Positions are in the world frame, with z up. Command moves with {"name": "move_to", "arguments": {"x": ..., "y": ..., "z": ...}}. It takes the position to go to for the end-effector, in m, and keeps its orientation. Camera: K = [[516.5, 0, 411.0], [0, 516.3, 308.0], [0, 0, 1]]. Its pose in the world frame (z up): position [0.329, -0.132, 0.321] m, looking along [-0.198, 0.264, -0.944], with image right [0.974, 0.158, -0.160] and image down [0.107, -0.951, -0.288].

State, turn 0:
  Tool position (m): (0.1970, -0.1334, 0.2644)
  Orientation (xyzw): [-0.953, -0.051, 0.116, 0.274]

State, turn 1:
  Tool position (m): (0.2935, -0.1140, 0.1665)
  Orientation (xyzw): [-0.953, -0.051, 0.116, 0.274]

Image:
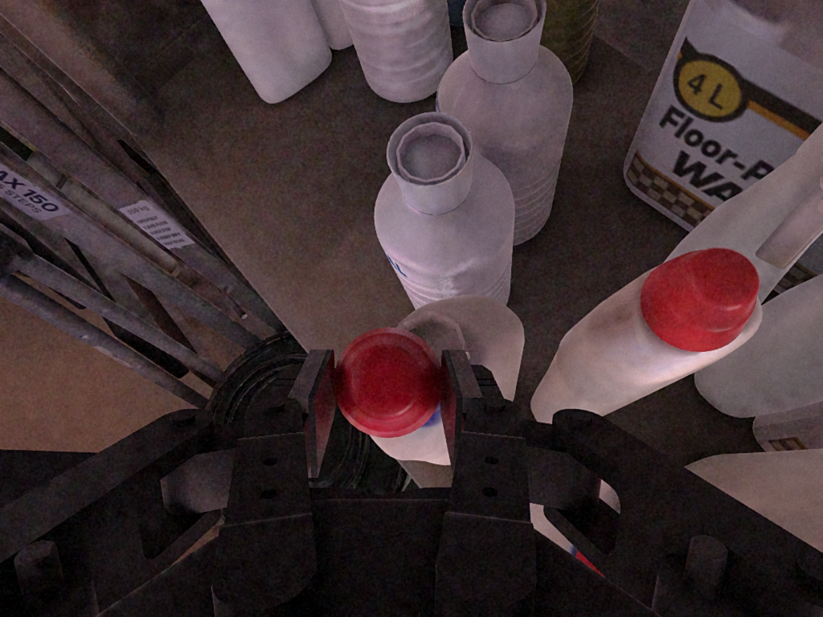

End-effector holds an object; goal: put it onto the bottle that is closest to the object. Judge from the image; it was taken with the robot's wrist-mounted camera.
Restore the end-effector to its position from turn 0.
{"name": "move_to", "arguments": {"x": 0.1970, "y": -0.1334, "z": 0.2644}}
